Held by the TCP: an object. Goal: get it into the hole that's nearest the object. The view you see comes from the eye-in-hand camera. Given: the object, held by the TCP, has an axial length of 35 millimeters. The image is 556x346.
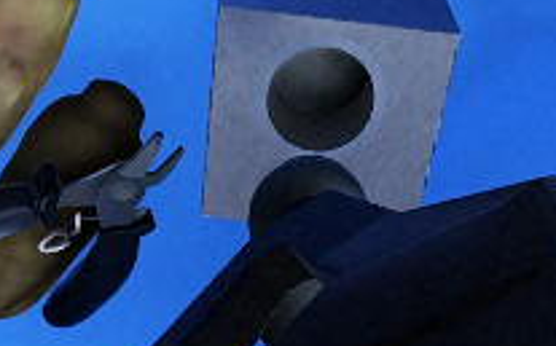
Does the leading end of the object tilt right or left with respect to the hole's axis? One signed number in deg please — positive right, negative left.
1
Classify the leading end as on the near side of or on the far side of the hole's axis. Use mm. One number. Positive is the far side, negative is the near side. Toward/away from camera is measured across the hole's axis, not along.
3
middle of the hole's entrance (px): [319, 100]
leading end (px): [311, 194]
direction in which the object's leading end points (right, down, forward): [0.12, -0.50, 0.86]
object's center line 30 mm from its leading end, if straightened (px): [306, 295]
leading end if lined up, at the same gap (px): [316, 176]
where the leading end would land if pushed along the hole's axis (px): [316, 116]
